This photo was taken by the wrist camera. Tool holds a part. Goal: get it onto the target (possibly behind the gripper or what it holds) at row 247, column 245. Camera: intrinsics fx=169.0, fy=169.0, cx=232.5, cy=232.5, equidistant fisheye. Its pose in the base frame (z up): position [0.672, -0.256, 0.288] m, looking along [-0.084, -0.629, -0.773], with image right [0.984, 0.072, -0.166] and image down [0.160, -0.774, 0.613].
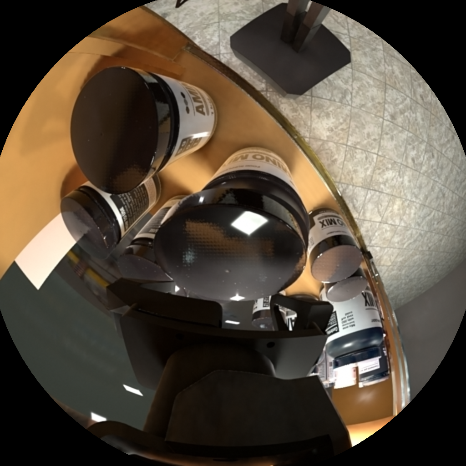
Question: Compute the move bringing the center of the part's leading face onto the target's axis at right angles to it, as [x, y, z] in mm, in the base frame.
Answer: [12.3, -1.6, 0.0]
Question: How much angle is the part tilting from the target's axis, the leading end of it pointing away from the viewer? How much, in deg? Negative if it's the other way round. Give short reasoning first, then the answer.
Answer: If it were straight, the part would be seen about 46° from end-on
It's seen about 51° from end-on
Its back end leans 51 - 46 = 5° away from the viewer, so its leading end points toward the viewer
=> -5
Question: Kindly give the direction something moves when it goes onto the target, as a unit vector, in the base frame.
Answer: [0.00, 0.00, -1.00]
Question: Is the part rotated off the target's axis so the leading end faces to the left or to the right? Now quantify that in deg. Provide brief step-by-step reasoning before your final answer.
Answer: Leading end at [229, 252]
10 mm back along its center line: [228, 261]
If it were straight, that would be at [227, 260]
The difference has a component of 1.3 px to the right
At about 1.22 px/mm, that's 1.3 / 1.22 = 1.1 mm
Its back end leans asin(1.1 / 10) = 6° that way, so its leading end points to the left
=> Left, 6°
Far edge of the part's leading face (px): [224, 285]
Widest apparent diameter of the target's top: 124 px
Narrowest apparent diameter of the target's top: 94 px
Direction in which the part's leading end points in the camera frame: [0.07, -0.69, 0.72]
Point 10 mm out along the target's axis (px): [243, 255]
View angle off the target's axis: 43°
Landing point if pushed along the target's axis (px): [231, 244]
